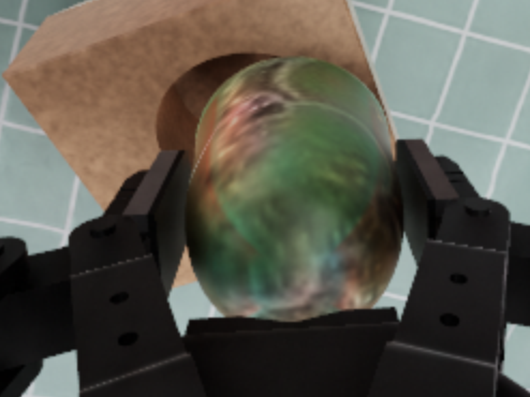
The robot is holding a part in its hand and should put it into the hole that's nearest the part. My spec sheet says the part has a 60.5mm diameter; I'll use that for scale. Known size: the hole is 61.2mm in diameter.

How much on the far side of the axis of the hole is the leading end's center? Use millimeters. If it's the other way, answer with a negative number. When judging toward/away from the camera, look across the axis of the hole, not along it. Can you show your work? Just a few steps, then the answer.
Leading end at (293, 147), hole at (251, 133)
Gap along the axis ≈ 9.0 mm
Pushed straight in, it lands at (292, 129)
Its miss has a component of 3.8 px toward the camera
Scale that way ≈ 2.43 px/mm
Offset = 3.8 / 2.43 = 1.6 mm
So: -1.6
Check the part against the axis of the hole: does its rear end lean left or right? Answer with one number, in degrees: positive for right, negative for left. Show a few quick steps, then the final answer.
Leading end at (293, 147)
50 mm back along its center line: (295, 242)
If it were straight, that would be at (298, 285)
The difference has a component of 4.8 px left
At about 4.29 px/mm, that's 4.8 / 4.29 = 1.1 mm
Its rear end leans asin(1.1 / 50) = 1° that way, so its leading end points right
So: -1
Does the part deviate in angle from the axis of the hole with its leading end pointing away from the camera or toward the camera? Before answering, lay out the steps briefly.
If it were straight, the part would be seen about 40° from end-on
It's seen about 25° from end-on
Its rear end leans 40 - 25 = 15° toward the camera, so its leading end points away from the camera
So: Away
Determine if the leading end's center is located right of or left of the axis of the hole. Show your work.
Leading end at (293, 147), hole at (251, 133)
Gap along the axis ≈ 9.0 mm
Pushed straight in, it lands at (292, 129)
Its miss has a component of 41.5 px right
Scale that way ≈ 3.07 px/mm
Offset = 41.5 / 3.07 = 13.5 mm
So: Right
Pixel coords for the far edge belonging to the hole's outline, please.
(251, 201)
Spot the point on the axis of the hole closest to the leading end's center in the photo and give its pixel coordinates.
(250, 151)
